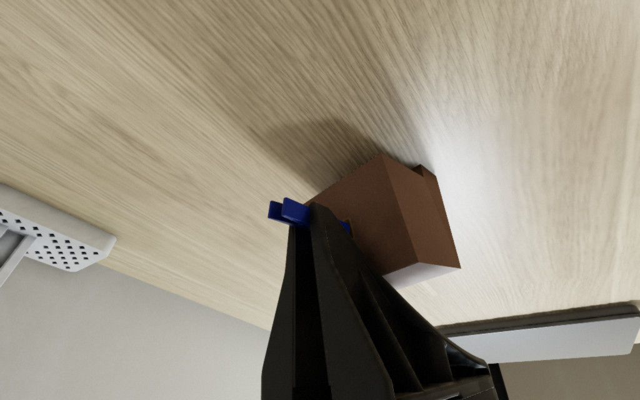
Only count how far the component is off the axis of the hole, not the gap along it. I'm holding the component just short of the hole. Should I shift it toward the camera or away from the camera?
I should shift it away from the camera.
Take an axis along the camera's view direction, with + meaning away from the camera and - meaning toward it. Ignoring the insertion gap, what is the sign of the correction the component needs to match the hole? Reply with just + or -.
+
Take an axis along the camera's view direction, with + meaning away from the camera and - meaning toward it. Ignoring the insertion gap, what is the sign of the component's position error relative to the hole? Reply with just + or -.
-
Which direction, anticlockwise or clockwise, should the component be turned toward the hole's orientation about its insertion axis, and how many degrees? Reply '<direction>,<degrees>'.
anticlockwise,18
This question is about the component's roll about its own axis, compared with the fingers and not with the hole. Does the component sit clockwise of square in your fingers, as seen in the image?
Yes
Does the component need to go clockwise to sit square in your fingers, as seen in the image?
No
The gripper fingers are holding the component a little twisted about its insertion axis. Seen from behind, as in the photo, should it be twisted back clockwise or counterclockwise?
Counterclockwise
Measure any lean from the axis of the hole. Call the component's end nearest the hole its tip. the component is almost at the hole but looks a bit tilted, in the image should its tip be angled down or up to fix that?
its tip should be angled up.
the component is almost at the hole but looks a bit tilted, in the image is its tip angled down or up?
its tip is angled down.
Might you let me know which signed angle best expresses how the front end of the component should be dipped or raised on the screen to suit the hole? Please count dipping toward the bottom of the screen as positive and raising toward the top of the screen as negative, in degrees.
-5°
